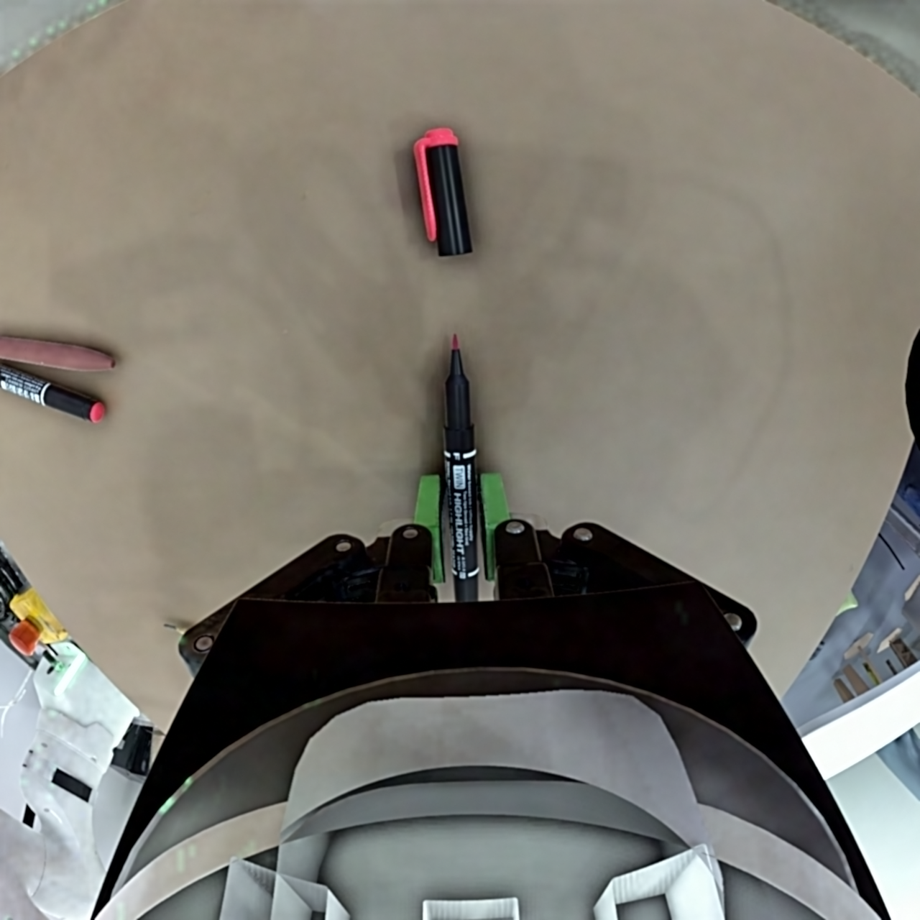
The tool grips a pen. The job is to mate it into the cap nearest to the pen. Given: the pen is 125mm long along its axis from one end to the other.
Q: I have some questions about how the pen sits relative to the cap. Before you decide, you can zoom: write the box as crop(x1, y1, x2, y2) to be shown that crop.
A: crop(300, 240, 520, 460)
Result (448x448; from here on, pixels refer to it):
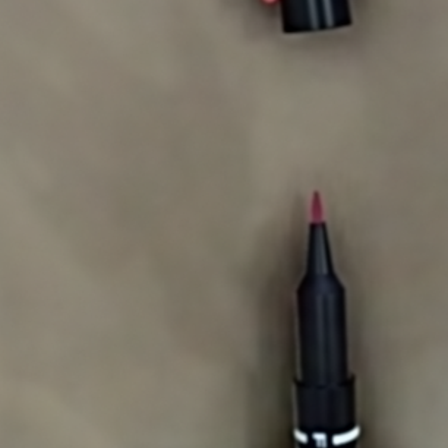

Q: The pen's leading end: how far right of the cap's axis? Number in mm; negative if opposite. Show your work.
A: Leading end at (315, 190), cap at (317, 29)
Gap along the axis ≈ 25.9 mm
Pushed straight in, it lands at (293, 31)
Its miss has a component of 24.7 px left
Scale that way ≈ 6.63 px/mm
Offset = 24.7 / 6.63 = 3.7 mm
Final answer: -3.7

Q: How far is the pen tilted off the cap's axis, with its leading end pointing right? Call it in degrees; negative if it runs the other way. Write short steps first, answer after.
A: Leading end at (315, 190)
30 mm back along its center line: (324, 368)
If it were straight, that would be at (339, 359)
The difference has a component of 15.9 px left
At about 5.88 px/mm, that's 15.9 / 5.88 = 2.7 mm
Its back end leans asin(2.7 / 30) = 5° that way, so its leading end points right
Final answer: 5
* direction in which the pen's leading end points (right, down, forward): [-0.04, -0.92, -0.38]
